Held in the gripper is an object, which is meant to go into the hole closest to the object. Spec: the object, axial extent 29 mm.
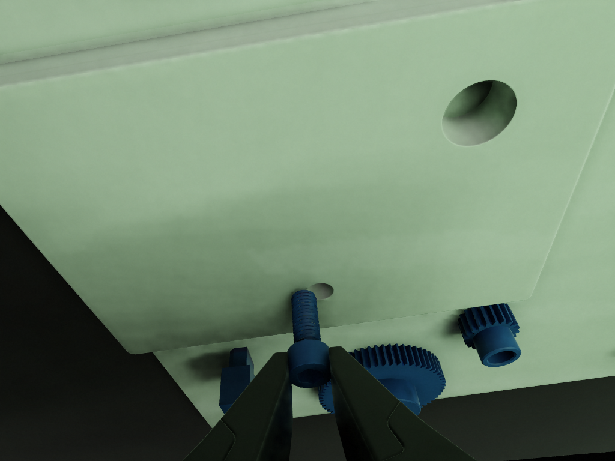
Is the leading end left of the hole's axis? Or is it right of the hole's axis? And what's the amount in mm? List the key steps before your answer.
Leading end at x=303, y=298, hole at x=319, y=292
Gap along the axis ≈ 2.0 mm
Pushed straight in, it lands at x=303, y=293
Its miss has a component of 16.5 px left
Scale that way ≈ 3.01 px/mm
Offset = 16.5 / 3.01 = 5.5 mm
So: Left, 5.5 mm

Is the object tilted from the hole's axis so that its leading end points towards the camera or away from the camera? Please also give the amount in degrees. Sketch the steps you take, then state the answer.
Leading end at x=303, y=298
20 mm back along its center line: x=308, y=350
If it were straight, that would be at x=308, y=353
The difference has a component of 2.8 px towards the camera
At about 1.72 px/mm, that's 2.8 / 1.72 = 1.6 mm
Its back end leans asin(1.6 / 20) = 5° that way, so its leading end points away from the camera
So: Away, 5°

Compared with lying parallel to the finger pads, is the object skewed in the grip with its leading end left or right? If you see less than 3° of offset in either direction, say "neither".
neither

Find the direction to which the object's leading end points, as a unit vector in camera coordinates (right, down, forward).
[-0.08, -0.64, 0.76]

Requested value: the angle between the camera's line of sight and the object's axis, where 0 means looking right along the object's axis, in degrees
49°

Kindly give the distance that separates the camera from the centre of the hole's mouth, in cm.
14.4 cm

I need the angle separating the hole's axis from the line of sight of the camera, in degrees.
53°
